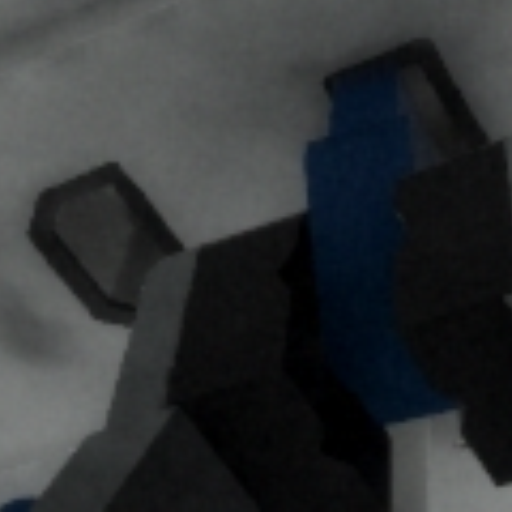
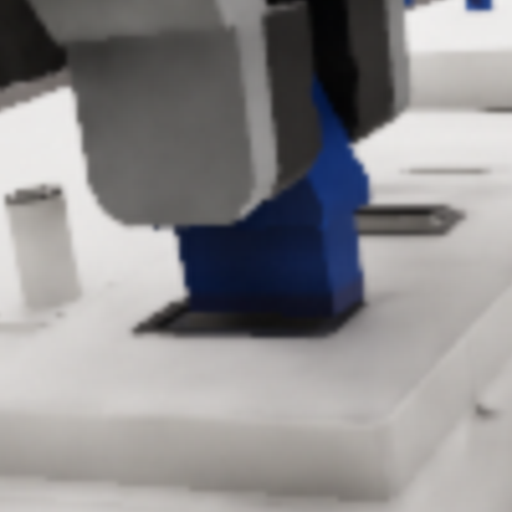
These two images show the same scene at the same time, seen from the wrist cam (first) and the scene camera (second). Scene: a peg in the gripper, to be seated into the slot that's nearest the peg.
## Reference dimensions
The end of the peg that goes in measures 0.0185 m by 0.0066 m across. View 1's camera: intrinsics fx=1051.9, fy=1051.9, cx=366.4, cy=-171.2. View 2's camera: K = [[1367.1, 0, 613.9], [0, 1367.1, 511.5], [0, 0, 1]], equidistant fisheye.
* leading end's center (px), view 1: (397, 138)
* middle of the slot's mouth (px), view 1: (426, 146)
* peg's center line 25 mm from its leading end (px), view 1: (399, 363)
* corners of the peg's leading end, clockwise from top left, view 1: (332, 77), (397, 59), (458, 195), (397, 211)
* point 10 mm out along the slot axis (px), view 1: (427, 221)
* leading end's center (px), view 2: (276, 303)
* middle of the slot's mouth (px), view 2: (246, 316)
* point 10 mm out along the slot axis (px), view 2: (233, 225)
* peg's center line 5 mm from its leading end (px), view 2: (268, 258)
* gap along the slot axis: 0.8 mm
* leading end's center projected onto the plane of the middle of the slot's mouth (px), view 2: (277, 311)
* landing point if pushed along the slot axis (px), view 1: (397, 132)

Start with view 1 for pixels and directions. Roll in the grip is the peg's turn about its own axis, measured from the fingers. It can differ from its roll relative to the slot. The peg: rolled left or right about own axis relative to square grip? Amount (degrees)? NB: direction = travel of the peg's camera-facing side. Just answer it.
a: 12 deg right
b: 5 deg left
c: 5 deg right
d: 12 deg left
c

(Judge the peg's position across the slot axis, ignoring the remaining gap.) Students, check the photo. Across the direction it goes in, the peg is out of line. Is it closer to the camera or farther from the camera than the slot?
Closer

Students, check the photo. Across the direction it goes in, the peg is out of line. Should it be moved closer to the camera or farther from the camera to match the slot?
Farther

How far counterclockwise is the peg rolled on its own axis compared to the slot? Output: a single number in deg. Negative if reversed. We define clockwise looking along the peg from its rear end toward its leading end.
-6

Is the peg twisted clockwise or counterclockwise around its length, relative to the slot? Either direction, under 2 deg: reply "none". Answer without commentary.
clockwise

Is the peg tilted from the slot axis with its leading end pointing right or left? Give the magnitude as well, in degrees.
left, 1 deg
